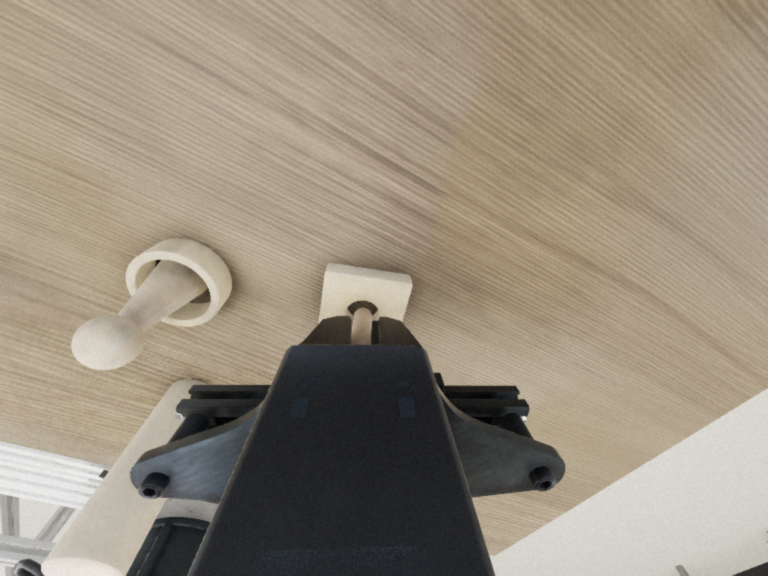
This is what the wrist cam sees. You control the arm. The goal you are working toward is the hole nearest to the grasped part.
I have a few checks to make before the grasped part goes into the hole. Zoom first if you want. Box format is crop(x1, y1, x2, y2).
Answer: crop(310, 280, 410, 380)
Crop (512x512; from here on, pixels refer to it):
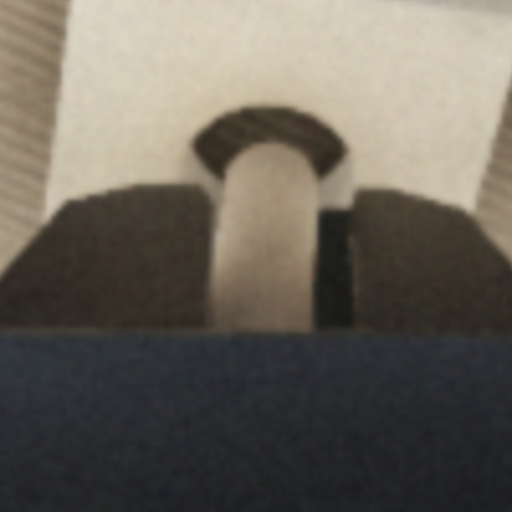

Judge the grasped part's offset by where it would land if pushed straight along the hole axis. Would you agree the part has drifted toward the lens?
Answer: Yes

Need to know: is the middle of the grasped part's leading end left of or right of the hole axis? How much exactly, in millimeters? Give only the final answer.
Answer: 0.3 mm right

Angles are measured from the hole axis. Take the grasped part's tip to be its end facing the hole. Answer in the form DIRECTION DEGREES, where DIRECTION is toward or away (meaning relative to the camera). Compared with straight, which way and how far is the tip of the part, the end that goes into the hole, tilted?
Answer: away 8

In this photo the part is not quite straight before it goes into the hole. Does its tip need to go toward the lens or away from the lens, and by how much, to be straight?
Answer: Toward the lens, 8°

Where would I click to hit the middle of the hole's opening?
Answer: (267, 181)

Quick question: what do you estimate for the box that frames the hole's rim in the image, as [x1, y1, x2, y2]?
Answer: [180, 108, 354, 251]

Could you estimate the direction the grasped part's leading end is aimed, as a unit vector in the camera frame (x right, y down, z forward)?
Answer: [-0.05, -0.38, 0.93]

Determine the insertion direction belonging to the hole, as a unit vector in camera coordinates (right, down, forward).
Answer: [-0.03, -0.50, 0.86]

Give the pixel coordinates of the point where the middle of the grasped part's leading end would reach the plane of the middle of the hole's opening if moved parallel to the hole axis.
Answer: (271, 168)

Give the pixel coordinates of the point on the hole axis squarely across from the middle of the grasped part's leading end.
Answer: (266, 193)
